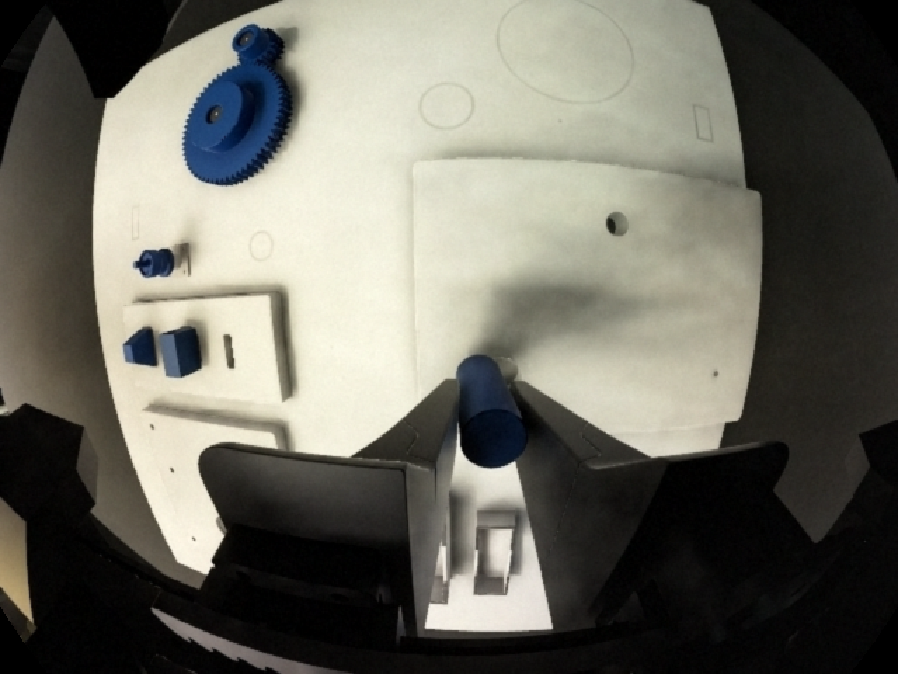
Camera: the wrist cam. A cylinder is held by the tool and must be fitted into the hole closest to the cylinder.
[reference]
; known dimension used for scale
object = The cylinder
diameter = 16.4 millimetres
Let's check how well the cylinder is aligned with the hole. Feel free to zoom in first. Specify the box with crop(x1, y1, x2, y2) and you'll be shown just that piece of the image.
crop(410, 330, 560, 480)
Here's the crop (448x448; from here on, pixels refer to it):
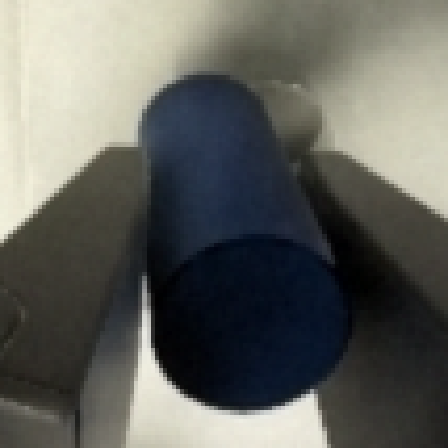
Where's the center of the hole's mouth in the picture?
(268, 146)
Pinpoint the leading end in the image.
(204, 137)
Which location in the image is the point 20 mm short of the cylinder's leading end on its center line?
(219, 197)
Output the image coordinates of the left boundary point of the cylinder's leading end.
(137, 143)
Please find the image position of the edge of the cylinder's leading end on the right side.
(270, 130)
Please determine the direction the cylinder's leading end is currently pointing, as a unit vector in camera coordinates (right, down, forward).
[0.00, -0.21, 0.98]
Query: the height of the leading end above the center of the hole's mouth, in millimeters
3.2
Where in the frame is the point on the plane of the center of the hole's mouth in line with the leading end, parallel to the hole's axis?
(204, 129)
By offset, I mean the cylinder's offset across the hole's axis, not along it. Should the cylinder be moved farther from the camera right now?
Yes
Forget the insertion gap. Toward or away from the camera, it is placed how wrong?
Too much toward the camera
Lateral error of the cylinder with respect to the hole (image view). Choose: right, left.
Left
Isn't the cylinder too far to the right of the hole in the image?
No
